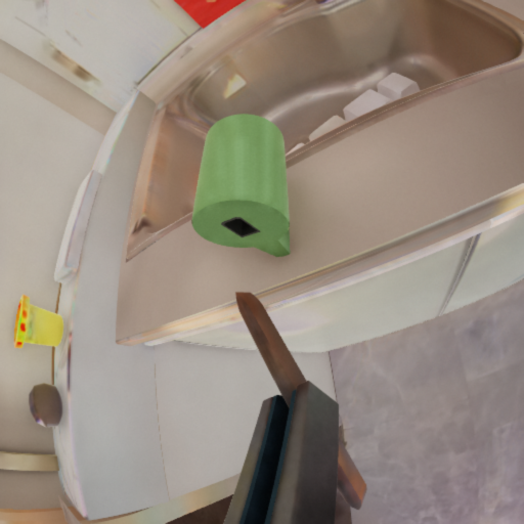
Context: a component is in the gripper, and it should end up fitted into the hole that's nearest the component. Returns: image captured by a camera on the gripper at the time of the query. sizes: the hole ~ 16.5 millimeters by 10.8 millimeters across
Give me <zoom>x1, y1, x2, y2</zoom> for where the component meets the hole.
<zoom>110, 180, 390, 460</zoom>
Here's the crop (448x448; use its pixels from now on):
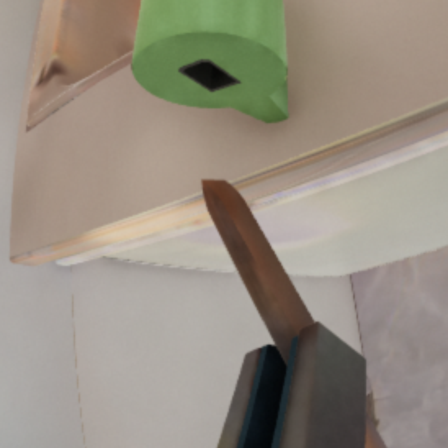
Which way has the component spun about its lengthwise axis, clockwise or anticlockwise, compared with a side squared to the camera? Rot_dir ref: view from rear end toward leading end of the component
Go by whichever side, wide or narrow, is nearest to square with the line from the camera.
anticlockwise
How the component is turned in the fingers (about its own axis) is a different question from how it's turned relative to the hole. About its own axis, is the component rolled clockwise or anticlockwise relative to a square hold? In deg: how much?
clockwise, 5°
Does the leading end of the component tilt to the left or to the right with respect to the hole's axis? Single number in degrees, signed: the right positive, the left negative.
-27
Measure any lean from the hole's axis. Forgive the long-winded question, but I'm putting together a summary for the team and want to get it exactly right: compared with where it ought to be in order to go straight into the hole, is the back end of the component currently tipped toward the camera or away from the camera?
Toward
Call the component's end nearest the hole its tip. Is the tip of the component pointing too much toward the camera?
No
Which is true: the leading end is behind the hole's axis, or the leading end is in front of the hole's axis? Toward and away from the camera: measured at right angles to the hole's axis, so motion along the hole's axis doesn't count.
in front
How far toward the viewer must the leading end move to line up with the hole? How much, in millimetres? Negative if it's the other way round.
-11.0
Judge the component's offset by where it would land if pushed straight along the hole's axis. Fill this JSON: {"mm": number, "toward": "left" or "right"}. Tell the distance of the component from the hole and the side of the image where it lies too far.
{"mm": 2.0, "toward": "right"}
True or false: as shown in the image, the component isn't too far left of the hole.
True
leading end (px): (212, 179)
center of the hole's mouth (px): (209, 76)
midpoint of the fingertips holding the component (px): (304, 359)
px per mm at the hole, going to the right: 3.0
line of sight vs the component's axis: 72°
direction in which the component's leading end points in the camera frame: [-0.46, -0.81, 0.36]
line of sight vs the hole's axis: 61°
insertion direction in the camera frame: [0.00, -0.93, 0.37]
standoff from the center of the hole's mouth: 38.2 mm
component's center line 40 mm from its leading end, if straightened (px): (210, 328)
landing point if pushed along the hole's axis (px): (216, 58)
